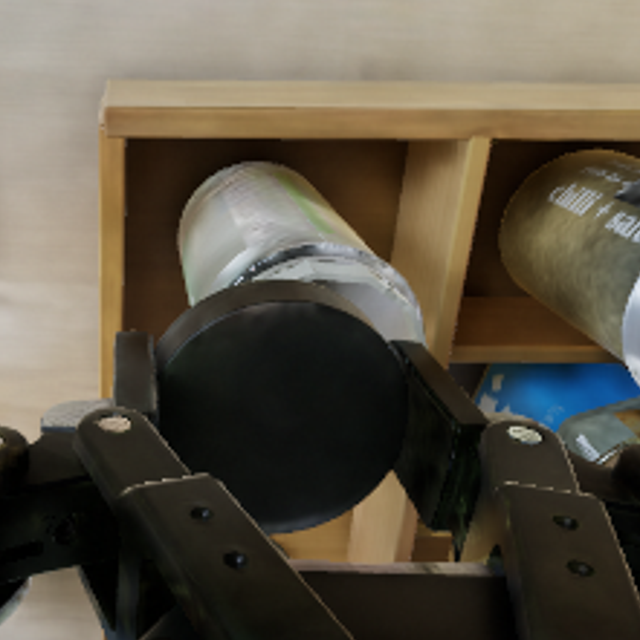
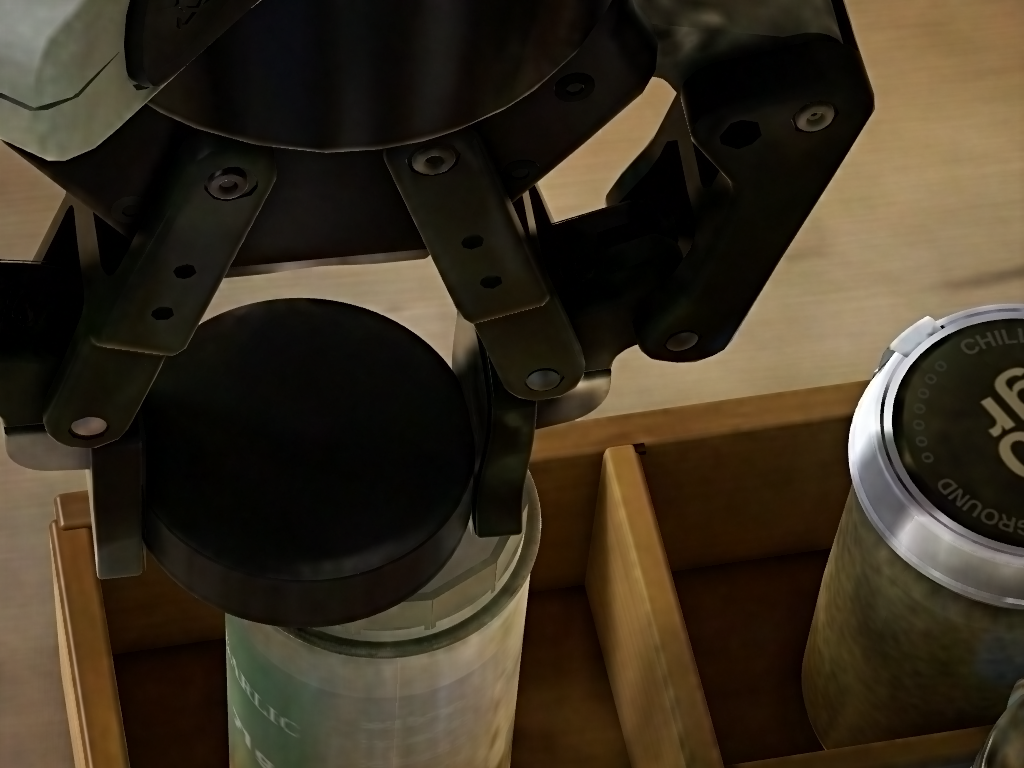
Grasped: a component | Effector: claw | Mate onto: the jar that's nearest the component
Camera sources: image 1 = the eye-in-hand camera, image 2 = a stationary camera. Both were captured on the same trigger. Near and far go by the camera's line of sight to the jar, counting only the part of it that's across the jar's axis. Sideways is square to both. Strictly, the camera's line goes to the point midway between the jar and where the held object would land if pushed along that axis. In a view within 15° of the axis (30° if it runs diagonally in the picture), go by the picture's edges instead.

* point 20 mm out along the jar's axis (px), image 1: x=346, y=420
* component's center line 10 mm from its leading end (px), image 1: x=276, y=421
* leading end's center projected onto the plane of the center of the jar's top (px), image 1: x=261, y=384
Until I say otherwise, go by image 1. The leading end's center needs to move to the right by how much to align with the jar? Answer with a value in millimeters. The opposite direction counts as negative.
+12.1
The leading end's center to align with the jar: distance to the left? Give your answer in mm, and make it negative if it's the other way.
-12.1
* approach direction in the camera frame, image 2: [-0.05, 0.58, 0.82]
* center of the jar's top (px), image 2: x=380, y=478
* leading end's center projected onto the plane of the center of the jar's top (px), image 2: x=301, y=504
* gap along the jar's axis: 6.0 mm
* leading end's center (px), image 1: x=266, y=397
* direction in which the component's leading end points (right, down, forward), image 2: [-0.07, 0.59, 0.80]
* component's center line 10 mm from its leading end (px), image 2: x=303, y=442
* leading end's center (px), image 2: x=301, y=482
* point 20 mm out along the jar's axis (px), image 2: x=382, y=401
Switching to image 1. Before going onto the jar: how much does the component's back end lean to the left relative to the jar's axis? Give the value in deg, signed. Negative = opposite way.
-2
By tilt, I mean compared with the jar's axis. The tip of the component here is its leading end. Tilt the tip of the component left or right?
Right
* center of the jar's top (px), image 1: x=321, y=373
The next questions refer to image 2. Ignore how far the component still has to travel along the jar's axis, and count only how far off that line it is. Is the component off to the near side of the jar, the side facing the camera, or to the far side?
near
